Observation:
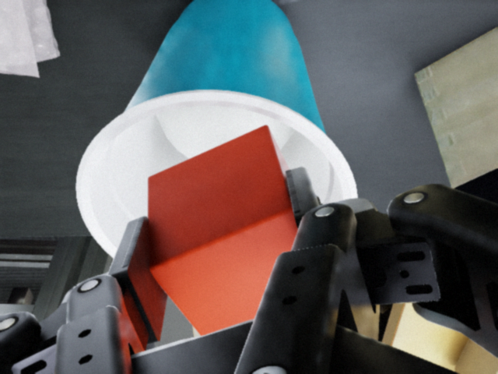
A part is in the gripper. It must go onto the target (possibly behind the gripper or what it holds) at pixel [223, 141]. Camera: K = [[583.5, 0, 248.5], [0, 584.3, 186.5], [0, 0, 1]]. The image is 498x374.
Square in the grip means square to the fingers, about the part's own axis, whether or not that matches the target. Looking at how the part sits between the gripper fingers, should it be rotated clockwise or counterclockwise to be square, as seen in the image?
Clockwise

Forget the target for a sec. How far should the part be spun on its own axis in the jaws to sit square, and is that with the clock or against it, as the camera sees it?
7 degrees with the clock

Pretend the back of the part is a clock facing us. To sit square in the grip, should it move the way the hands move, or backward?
It should move the way the hands move, 7°.

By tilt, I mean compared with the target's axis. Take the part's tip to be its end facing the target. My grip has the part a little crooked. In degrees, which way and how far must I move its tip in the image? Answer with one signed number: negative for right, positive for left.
-9°

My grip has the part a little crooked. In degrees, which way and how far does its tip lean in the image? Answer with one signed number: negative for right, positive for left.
9°

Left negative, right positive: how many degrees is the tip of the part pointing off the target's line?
-9°

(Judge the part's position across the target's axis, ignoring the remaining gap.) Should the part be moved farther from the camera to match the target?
Yes

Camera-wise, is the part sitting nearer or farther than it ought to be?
nearer

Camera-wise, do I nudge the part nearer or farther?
farther

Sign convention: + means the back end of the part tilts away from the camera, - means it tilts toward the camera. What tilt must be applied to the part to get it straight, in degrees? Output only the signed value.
+6

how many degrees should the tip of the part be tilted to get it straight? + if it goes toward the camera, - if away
+6°

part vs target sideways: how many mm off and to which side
5.5 mm, right

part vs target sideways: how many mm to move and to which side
5.5 mm, left

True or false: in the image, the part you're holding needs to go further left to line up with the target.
True
